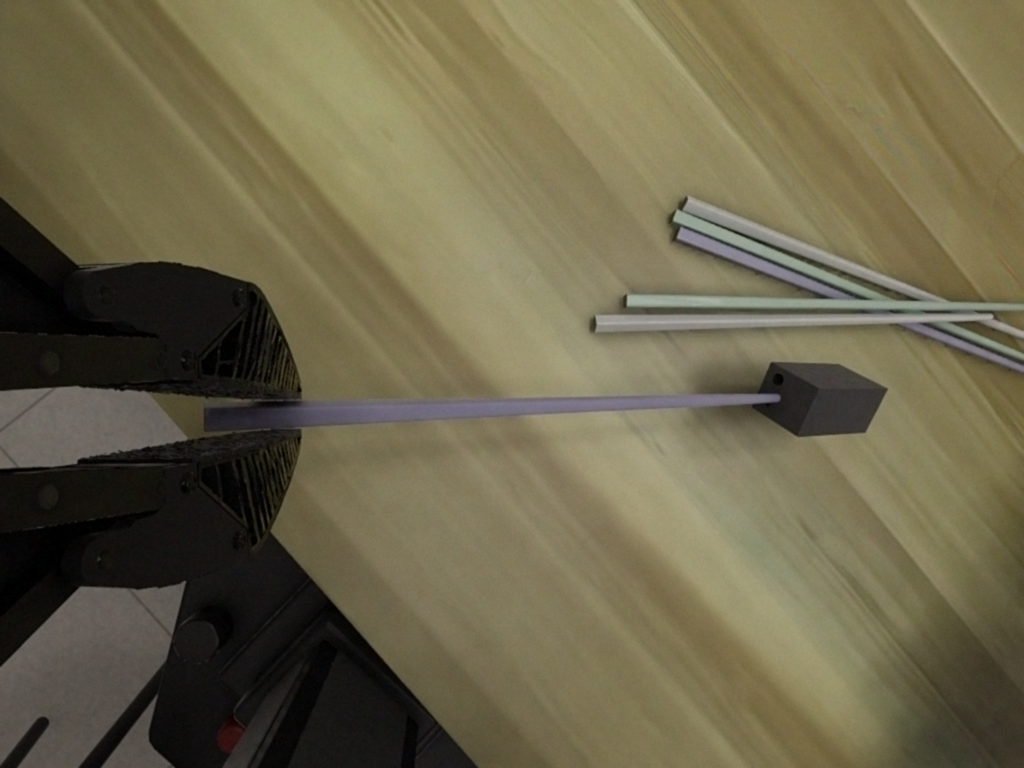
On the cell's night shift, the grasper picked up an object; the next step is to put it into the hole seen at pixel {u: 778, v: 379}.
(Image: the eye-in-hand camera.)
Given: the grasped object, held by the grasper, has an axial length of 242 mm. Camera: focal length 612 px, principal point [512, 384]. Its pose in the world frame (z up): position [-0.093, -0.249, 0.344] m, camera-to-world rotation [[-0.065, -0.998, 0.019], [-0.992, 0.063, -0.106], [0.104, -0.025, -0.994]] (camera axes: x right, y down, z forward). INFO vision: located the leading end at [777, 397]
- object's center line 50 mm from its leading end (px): [696, 400]
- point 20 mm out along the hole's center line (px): [749, 379]
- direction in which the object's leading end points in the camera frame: [0.90, -0.01, 0.44]
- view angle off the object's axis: 40.6 degrees
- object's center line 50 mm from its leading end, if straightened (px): [702, 399]
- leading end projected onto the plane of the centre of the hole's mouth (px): [778, 397]
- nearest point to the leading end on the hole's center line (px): [777, 379]
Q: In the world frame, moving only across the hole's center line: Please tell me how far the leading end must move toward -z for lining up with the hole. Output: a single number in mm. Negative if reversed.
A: -0.1
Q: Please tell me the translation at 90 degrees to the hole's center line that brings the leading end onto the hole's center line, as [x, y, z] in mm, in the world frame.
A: [8.7, -0.5, 0.1]
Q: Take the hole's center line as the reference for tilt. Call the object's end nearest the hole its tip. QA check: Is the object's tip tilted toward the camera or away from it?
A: The tip is tilted 3.5° toward the camera.
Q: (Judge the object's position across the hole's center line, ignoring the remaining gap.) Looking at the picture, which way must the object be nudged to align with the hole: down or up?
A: Up
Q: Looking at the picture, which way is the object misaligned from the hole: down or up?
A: Down
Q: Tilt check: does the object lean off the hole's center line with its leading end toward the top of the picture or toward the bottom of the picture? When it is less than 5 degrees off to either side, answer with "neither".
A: neither
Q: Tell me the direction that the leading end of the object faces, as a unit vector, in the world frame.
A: [-0.04, -0.94, -0.34]
